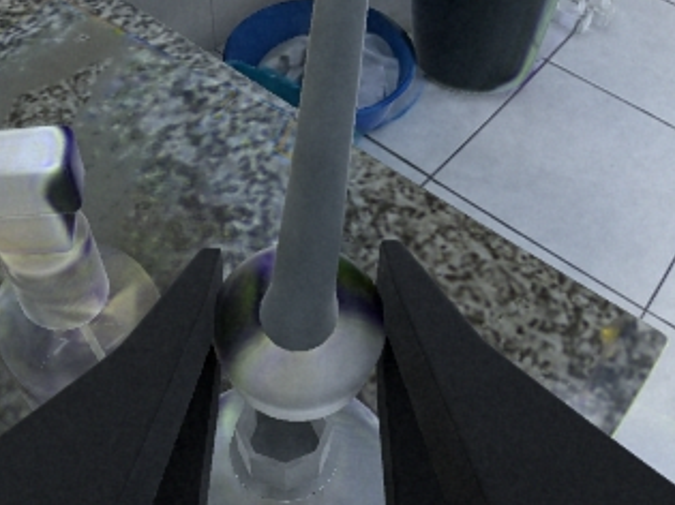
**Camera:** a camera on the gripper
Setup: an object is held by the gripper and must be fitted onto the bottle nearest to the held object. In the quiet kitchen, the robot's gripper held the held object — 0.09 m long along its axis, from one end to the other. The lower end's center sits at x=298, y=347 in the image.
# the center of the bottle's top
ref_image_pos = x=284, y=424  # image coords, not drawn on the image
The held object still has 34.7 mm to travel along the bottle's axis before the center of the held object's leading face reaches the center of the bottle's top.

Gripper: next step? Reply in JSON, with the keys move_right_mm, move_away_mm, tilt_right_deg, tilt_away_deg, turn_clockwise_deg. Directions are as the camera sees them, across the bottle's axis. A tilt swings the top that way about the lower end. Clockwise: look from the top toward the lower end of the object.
{"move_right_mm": -2.5, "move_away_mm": 0.2, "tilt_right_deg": 0, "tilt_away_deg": 17, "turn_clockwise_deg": 0}
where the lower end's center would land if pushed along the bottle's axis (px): x=296, y=425
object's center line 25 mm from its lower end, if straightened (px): x=299, y=263
